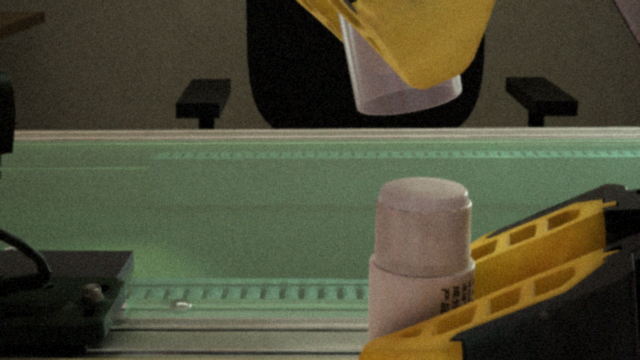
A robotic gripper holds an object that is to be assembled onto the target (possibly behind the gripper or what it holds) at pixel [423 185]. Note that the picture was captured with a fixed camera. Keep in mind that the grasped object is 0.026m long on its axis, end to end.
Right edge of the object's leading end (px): (462, 91)
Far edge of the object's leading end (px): (409, 88)
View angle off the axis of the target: 75.7°
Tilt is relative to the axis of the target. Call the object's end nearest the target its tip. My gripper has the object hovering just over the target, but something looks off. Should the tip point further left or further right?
Further left.
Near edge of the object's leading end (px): (409, 113)
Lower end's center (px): (409, 100)
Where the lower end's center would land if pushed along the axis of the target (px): (408, 176)
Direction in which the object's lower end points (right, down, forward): [0.19, 0.94, 0.28]
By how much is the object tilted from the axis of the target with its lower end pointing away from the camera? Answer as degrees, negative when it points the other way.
3.7
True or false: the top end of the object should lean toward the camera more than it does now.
False
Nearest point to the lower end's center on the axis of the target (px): (425, 106)
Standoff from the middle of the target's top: 0.0186 m
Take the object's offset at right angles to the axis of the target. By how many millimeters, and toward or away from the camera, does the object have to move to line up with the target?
8.6 mm toward the camera.
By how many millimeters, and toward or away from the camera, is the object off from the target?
8.6 mm away from the camera.
